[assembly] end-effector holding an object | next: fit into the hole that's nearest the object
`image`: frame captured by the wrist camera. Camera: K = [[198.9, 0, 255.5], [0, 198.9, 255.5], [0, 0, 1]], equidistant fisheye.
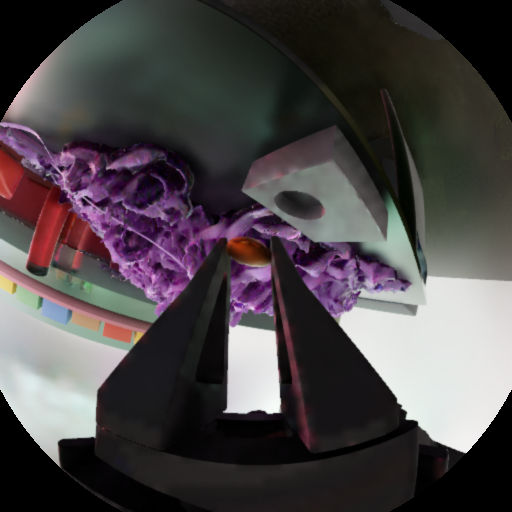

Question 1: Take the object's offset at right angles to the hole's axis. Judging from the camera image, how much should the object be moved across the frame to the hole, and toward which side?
15.5 mm toward the right
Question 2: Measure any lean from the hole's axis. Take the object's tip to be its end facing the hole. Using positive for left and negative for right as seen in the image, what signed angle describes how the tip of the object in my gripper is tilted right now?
2°
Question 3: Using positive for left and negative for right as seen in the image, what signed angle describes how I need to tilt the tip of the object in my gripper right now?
-2°
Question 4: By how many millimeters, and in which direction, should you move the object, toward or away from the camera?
10.3 mm toward the camera
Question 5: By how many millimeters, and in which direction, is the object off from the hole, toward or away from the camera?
10.3 mm away from the camera
